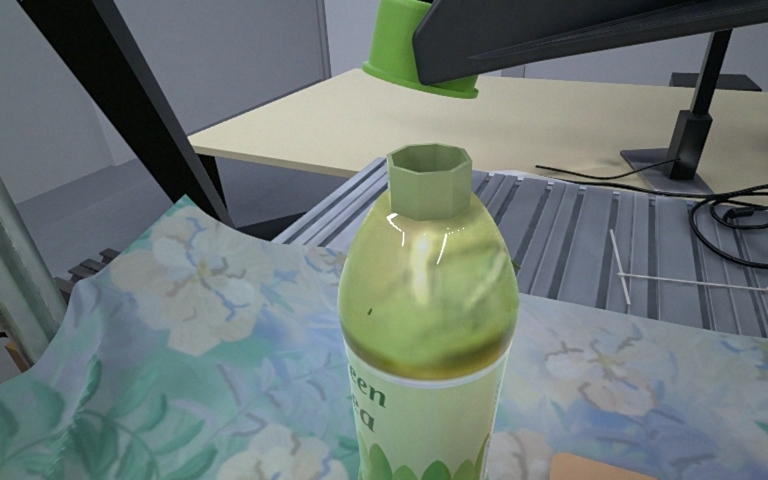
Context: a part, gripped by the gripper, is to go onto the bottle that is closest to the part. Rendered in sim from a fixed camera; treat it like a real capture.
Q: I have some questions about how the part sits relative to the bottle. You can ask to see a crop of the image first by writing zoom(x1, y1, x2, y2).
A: zoom(310, 30, 510, 230)
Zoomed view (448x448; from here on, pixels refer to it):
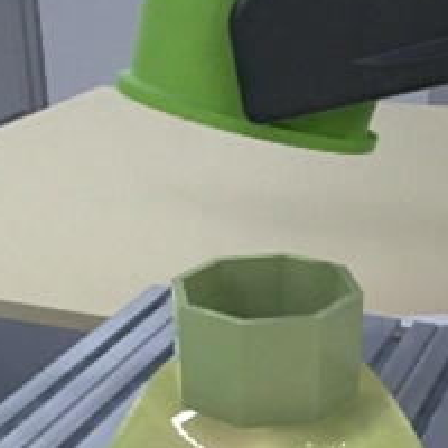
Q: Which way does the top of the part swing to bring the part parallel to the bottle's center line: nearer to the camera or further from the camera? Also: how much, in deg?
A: Nearer, 6 deg
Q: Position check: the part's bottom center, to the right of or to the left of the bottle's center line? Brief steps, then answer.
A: Bottom at [245, 117], bottle at [265, 285]
Gap along the axis ≈ 22.7 mm
Pushed straight on, it lands at [245, 287]
Its miss has a component of 19.1 px to the left
Scale that way ≈ 7.33 px/mm
Offset = 19.1 / 7.33 = 2.6 mm
Answer: Left
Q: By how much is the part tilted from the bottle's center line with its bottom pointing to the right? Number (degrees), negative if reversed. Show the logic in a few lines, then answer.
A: Bottom at [245, 117]
10 mm back along its center line: [265, 32]
If it were straight, that would be at [245, 31]
The difference has a component of 20.8 px to the right
At about 8.31 px/mm, that's 20.8 / 8.31 = 2.5 mm
Its top leans asin(2.5 / 10) = 14° that way, so its bottom points to the left
Answer: -14
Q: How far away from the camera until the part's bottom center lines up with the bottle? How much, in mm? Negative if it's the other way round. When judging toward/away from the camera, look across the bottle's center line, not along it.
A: 0.8
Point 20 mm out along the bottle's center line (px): [266, 136]
